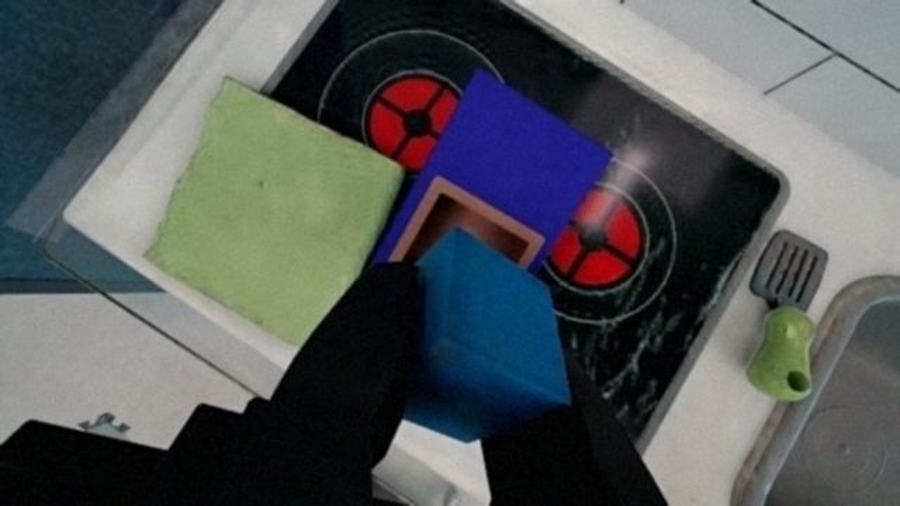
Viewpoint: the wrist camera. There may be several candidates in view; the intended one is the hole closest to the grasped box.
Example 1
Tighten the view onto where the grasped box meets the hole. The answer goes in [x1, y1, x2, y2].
[260, 106, 660, 506]
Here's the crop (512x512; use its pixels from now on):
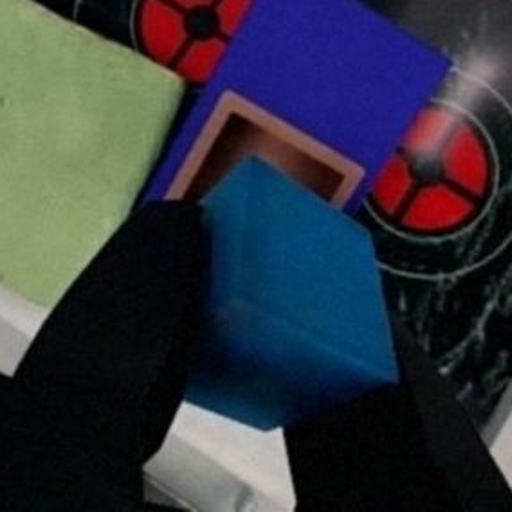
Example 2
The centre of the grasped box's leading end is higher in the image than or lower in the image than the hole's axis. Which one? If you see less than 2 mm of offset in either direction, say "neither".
neither
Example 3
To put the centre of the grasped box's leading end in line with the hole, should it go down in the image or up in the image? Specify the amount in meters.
0.000 m
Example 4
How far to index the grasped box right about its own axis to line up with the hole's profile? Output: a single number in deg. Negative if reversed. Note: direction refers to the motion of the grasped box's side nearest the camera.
-9
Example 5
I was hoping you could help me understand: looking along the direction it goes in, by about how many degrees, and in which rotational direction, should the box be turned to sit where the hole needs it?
9° counterclockwise
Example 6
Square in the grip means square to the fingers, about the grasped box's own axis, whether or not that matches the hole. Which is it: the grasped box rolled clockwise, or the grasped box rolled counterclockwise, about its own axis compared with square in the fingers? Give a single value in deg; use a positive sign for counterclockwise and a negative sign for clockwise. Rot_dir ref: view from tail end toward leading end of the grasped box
-8
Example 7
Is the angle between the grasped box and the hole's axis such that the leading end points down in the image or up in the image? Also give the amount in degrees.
up, 29°
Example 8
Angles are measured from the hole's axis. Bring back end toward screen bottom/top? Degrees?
Toward screen top, 29°
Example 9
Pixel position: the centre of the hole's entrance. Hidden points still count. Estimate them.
(255, 200)
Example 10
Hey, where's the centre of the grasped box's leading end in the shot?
(263, 233)
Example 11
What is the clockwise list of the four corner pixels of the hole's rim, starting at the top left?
(231, 109), (347, 176), (277, 284), (166, 224)
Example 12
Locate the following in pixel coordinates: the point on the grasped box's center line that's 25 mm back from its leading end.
(255, 353)
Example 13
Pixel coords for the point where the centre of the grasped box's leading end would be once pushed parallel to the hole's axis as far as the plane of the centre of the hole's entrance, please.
(257, 201)
